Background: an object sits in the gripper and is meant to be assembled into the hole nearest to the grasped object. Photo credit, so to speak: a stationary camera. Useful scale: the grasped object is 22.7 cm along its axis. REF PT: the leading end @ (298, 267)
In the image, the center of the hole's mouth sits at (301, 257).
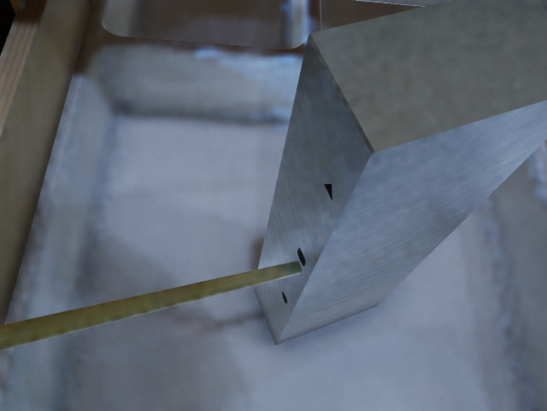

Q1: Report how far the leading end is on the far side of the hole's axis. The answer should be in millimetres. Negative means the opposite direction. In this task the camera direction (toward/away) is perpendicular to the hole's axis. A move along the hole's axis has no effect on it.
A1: +0.9

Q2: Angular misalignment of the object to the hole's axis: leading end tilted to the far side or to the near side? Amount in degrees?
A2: 11 degrees to the far side

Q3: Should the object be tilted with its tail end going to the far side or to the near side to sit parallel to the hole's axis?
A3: far side

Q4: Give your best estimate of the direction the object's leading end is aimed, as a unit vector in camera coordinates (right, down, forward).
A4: [0.90, -0.16, 0.41]

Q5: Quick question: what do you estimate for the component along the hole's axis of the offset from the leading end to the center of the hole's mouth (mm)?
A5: 1.8

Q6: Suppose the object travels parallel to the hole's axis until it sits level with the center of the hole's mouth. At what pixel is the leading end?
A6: (303, 265)
